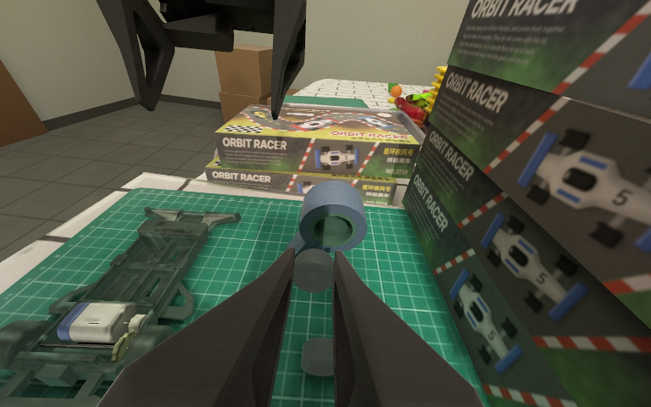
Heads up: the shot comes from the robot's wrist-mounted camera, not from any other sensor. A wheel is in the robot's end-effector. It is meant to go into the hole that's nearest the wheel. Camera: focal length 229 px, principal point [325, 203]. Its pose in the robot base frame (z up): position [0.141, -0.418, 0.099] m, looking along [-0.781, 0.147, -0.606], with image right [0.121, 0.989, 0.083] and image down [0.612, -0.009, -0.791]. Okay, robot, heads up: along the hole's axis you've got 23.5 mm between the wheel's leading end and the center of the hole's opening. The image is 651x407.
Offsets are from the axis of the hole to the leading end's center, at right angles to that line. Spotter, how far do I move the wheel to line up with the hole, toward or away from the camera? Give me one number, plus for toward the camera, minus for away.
+2.1 mm

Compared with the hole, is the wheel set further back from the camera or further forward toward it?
Further back

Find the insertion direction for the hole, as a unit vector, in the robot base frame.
[-0.99, 0.14, 0.00]

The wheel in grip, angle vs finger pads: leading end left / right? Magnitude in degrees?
0°

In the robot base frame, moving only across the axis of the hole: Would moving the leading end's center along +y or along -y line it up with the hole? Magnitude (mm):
+y, 10.0 mm

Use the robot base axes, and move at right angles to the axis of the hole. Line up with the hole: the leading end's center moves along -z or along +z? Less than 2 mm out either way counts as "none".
+z

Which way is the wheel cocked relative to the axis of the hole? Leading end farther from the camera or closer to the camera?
Farther

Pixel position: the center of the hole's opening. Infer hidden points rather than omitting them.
[333, 230]

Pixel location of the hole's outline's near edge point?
[334, 215]

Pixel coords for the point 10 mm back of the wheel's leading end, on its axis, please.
[313, 277]

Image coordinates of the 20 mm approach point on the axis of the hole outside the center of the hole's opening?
[333, 256]

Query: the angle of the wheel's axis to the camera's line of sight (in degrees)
41°

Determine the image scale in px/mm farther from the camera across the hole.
1.2

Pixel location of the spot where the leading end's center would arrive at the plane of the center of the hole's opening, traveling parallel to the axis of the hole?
[316, 232]
